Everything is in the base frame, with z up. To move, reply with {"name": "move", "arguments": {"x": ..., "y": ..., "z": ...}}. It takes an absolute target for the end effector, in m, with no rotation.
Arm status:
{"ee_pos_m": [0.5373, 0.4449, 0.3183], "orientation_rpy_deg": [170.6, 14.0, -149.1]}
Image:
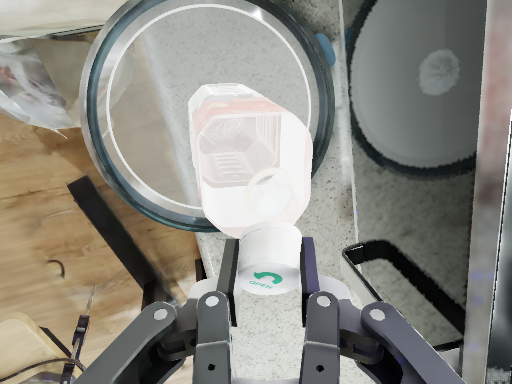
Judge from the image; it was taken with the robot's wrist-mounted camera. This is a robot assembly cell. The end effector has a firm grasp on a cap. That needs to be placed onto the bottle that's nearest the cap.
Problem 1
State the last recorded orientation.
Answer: [170.6, 14.0, -149.1]

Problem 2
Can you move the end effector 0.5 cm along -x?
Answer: {"name": "move", "arguments": {"x": 0.5323, "y": 0.4449, "z": 0.3183}}

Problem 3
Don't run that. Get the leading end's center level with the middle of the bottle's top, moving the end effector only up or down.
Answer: {"name": "move", "arguments": {"x": 0.5373, "y": 0.4449, "z": 0.3016}}
